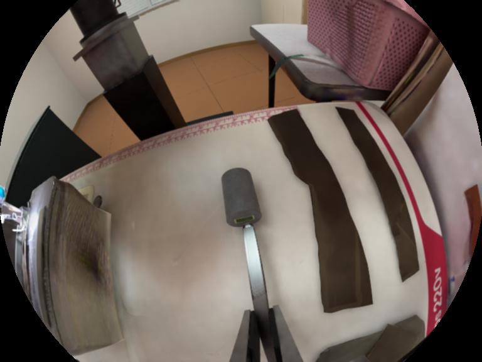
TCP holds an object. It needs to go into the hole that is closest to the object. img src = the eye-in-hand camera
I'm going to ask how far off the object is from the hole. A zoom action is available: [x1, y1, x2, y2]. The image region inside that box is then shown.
[180, 190, 280, 290]
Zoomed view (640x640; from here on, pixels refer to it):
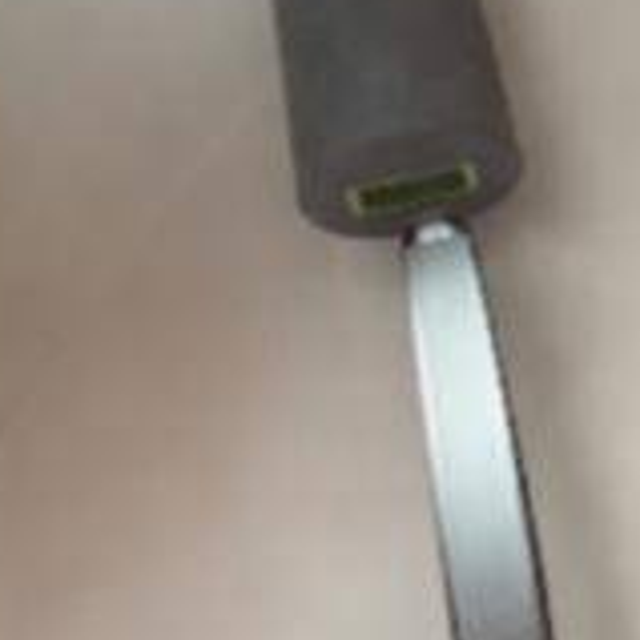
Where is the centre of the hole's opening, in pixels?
(412, 190)
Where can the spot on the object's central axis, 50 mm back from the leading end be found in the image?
(502, 592)
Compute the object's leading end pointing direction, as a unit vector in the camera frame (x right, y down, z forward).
[-0.14, -0.76, 0.64]
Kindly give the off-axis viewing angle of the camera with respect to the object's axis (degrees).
65°
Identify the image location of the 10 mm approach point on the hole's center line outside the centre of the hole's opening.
(426, 259)
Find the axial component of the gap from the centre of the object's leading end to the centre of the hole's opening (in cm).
0.26 cm
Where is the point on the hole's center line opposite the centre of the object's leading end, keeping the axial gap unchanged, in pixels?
(416, 208)
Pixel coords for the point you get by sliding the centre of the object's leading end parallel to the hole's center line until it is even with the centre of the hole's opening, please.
(427, 193)
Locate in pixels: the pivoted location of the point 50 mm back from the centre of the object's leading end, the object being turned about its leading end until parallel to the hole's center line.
(510, 590)
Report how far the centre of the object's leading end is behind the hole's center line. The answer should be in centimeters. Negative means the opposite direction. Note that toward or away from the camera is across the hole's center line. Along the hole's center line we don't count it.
0.18
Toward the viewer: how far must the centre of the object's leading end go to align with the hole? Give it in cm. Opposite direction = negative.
0.18
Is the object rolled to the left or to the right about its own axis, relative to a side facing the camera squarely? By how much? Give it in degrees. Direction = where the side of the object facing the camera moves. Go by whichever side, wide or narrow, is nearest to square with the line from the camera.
left, 12°
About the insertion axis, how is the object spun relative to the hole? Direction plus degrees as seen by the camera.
CCW 9°
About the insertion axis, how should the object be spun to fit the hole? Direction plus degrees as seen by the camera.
CW 9°
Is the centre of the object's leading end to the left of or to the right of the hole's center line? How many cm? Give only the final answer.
right, 0.18 cm
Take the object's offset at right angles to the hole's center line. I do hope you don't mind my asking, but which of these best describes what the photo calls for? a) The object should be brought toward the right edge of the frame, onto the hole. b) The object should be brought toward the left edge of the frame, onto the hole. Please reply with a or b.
b
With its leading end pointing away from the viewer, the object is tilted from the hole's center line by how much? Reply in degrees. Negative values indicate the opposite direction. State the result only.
0
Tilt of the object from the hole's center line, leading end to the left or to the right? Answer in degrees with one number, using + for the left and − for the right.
-1
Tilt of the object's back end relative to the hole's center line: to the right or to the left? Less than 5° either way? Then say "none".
none
